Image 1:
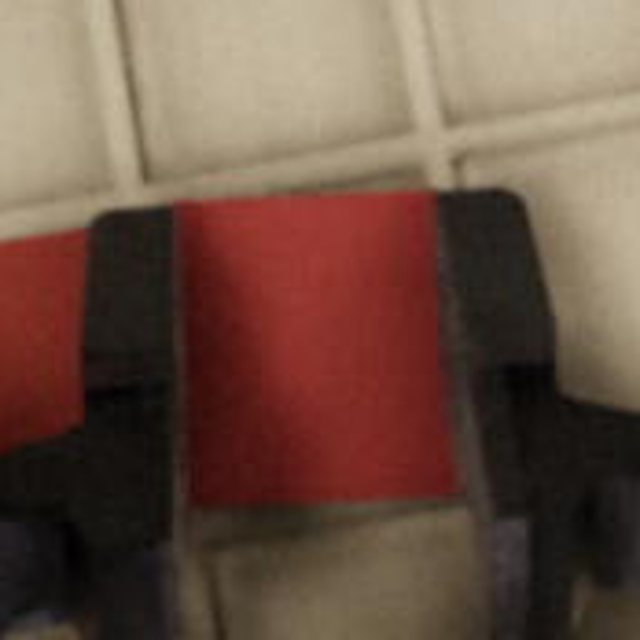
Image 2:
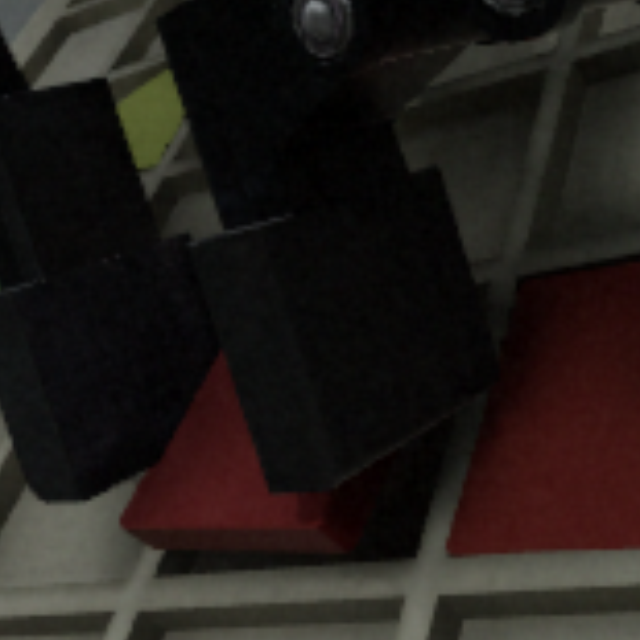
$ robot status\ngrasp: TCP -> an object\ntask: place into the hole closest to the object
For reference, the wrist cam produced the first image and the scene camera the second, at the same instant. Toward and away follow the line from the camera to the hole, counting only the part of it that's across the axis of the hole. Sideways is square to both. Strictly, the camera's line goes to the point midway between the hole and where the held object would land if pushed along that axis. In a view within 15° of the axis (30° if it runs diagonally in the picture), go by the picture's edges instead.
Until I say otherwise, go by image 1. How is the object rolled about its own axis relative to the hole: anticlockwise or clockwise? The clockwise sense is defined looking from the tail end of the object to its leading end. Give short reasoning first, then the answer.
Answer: Across its leading end, its midline runs from x=169, y=347 to x=450, y=334
Matched to the hole, that would run from x=171, y=369 to x=448, y=313
So it's rolled about 8° clockwise
Answer: Clockwise
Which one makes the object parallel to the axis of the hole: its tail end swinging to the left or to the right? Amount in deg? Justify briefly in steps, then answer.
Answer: Leading end at x=310, y=341
10 mm back along its center line: x=314, y=356
If it were straight, that would be at x=300, y=358
The difference has a component of 13.9 px to the right
At about 11.57 px/mm, that's 13.9 / 11.57 = 1.2 mm
Its tail end leans asin(1.2 / 10) = 7° that way, so its leading end points to the left
Answer: Left, 7°
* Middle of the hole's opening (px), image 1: x=312, y=338
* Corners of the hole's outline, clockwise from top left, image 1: x=146, y=215, x=424, y=162, x=485, y=467, x=196, y=519
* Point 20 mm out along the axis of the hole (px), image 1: x=292, y=373
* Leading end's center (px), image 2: x=310, y=410
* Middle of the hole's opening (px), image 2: x=326, y=425
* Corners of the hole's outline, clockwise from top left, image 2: x=259, y=326, x=492, y=279, x=417, y=560, x=151, y=579
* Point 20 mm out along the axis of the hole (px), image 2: x=178, y=278
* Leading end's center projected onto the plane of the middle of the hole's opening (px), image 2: x=325, y=426
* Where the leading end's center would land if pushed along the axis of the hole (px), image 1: x=312, y=337
